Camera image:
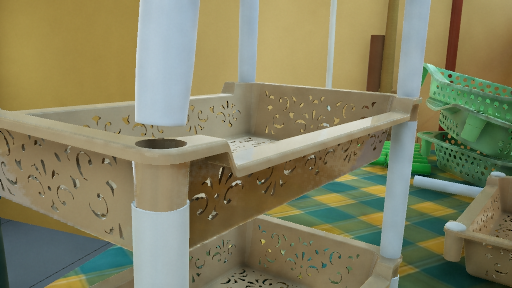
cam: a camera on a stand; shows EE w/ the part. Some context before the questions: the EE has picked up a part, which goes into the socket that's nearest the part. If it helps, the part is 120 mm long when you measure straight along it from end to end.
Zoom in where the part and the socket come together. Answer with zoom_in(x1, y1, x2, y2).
zoom_in(40, 0, 270, 230)
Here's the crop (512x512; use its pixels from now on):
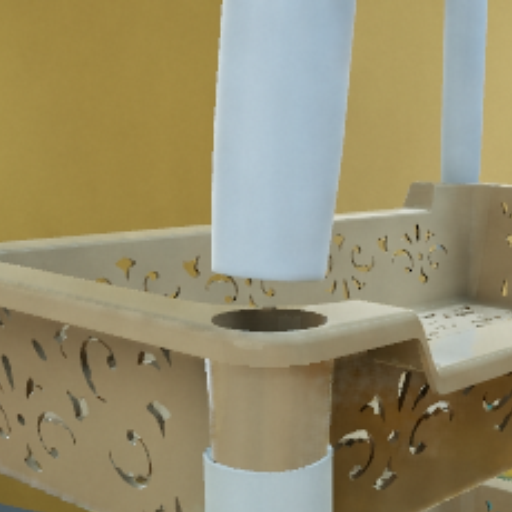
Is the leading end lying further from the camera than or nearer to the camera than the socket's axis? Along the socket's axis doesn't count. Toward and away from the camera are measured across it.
Nearer
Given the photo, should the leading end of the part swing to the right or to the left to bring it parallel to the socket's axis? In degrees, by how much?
Right, 5 degrees
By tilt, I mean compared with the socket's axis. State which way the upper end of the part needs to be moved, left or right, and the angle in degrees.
Left, 5 degrees
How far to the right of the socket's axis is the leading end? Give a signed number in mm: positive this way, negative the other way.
0
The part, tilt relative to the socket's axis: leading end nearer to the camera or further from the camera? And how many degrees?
Nearer, 5 degrees
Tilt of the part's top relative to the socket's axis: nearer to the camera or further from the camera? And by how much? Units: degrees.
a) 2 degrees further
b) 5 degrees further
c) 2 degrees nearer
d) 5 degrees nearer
b
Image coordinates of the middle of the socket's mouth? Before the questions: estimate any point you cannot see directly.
[270, 320]
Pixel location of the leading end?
[268, 275]
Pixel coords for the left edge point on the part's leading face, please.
[210, 270]
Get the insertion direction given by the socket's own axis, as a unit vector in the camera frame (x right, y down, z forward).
[-0.03, 0.98, 0.20]
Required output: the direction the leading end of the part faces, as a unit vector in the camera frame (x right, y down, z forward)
[-0.10, 0.99, 0.10]
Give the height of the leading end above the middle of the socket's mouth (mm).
7 mm
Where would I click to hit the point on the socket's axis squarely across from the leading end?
[269, 271]
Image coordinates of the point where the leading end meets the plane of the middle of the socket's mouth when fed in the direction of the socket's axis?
[269, 326]
